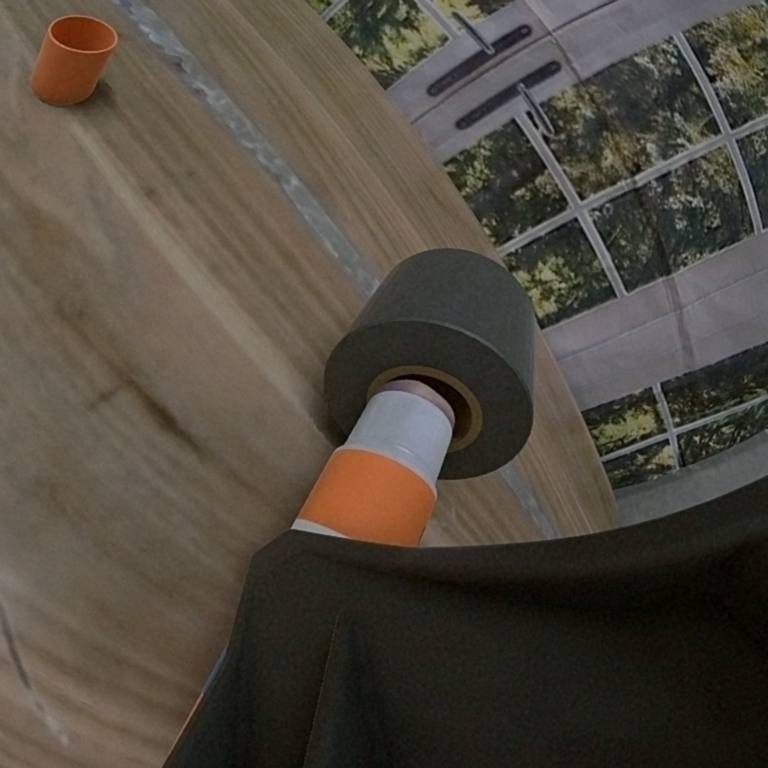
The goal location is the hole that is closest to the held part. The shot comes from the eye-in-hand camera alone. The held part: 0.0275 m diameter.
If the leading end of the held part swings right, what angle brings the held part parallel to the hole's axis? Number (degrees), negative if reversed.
-3

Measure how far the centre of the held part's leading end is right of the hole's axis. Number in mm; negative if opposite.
-2.6

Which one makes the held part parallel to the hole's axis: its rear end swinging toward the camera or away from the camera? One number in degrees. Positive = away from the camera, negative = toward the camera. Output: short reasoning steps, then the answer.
If it were straight, the held part would be seen about 46° from end-on
It's seen about 53° from end-on
Its rear end leans 53 - 46 = 7° away from the camera, so its leading end points toward the camera
=> -7

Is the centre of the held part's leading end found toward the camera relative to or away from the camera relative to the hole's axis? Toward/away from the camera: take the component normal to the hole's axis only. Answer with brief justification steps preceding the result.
Leading end at (415, 406), hole at (423, 413)
Gap along the axis ≈ 1.0 mm
Pushed straight in, it lands at (416, 404)
Its miss has a component of 6.9 px toward the camera
Scale that way ≈ 2.49 px/mm
Offset = 6.9 / 2.49 = 2.8 mm
=> Toward

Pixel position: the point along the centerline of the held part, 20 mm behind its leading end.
(389, 465)

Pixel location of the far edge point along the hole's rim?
(411, 443)

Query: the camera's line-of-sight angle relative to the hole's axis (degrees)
46

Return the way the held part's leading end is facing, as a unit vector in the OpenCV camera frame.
[0.37, -0.70, 0.61]

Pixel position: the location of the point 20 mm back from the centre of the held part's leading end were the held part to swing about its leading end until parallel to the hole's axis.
(394, 461)
